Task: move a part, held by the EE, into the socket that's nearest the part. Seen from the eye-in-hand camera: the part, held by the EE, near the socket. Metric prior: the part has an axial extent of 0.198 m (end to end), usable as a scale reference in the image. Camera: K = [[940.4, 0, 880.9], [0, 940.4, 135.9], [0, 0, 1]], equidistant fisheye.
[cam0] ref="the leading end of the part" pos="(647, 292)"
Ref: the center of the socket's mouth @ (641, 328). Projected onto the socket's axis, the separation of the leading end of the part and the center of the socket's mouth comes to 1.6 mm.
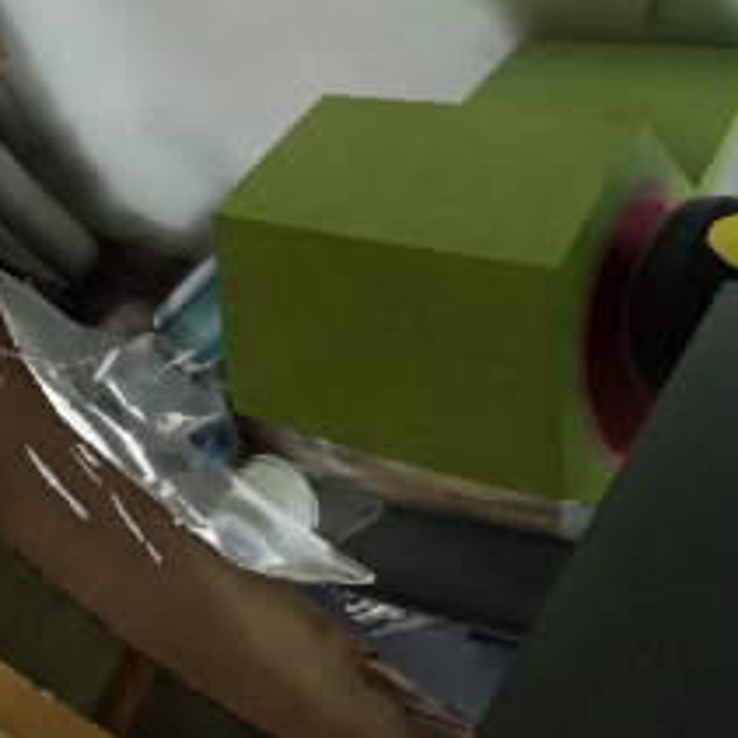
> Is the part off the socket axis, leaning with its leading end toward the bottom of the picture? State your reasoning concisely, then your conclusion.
Leading end at (647, 292)
10 mm back along its center line: (733, 314)
If it were straight, that would be at (734, 303)
The difference has a component of 11.0 px toward the bottom of the picture
At about 9.35 px/mm, that's 11.0 / 9.35 = 1.2 mm
Its tail end leans asin(1.2 / 10) = 7° that way, so its leading end points toward the top of the picture
=> No
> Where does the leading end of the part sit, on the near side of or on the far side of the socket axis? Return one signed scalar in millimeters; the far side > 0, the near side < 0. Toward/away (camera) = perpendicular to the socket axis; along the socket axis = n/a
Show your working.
Leading end at (647, 292), socket at (641, 328)
Gap along the axis ≈ 1.6 mm
Pushed straight in, it lands at (634, 290)
Its miss has a component of 11.8 px to the near side
Scale that way ≈ 3.28 px/mm
Offset = 11.8 / 3.28 = 3.6 mm
=> -3.6
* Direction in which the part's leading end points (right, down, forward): [-0.97, -0.19, 0.15]
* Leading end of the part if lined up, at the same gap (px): (654, 330)
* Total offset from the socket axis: 5.5 mm
